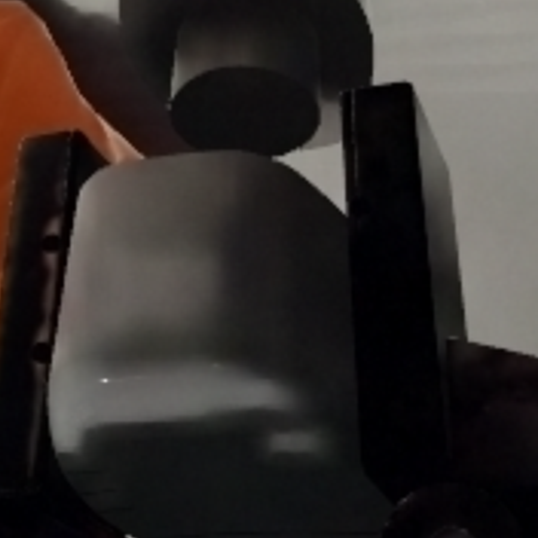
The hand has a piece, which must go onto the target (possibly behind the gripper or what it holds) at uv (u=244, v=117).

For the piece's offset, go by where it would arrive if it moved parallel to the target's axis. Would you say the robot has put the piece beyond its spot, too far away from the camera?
No
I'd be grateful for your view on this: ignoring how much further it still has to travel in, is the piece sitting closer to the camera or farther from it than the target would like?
closer
